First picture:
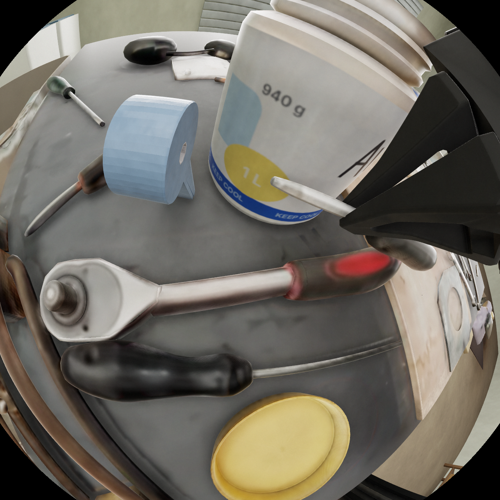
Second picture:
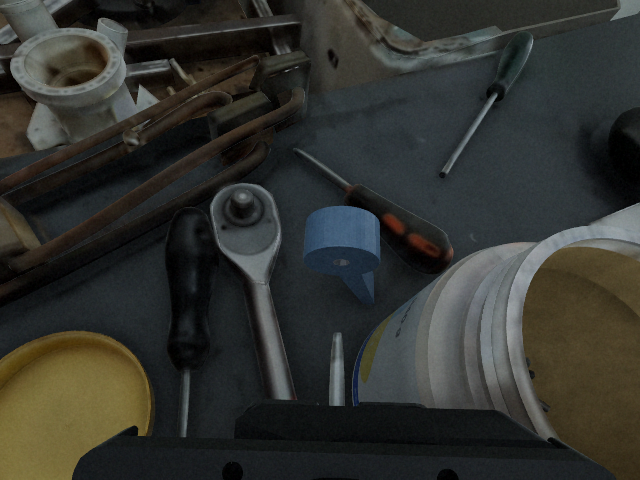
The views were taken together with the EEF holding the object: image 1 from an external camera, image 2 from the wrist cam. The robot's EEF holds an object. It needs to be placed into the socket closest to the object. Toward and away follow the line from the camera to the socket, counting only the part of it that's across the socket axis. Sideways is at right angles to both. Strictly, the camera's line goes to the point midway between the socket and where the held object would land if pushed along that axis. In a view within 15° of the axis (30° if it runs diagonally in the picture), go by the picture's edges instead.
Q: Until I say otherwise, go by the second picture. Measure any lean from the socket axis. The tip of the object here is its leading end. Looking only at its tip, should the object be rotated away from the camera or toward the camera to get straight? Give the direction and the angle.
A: Away from the camera, 9°

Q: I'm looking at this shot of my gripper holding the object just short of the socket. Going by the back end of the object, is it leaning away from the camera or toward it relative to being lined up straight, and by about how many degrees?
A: Away from the camera, 9°

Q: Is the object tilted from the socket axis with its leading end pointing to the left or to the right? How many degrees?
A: Left, 1°

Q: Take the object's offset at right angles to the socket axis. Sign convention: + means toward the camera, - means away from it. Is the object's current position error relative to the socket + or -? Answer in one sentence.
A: The error is -.

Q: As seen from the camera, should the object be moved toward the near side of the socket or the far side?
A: near
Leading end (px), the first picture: [271, 180]
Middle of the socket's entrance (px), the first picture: [183, 153]
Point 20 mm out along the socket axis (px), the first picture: [236, 165]
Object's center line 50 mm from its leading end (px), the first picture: [357, 219]
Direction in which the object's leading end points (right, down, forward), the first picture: [-0.91, -0.22, -0.36]
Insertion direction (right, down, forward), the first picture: [-0.96, -0.21, -0.21]
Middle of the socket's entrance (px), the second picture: [341, 262]
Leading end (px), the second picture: [337, 332]
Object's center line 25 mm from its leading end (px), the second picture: [336, 389]
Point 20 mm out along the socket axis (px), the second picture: [340, 300]
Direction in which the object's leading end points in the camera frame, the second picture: [0.03, -0.96, 0.29]
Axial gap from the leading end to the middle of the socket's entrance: 34.6 mm
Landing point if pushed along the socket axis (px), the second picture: [339, 263]
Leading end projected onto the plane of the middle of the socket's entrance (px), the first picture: [182, 158]
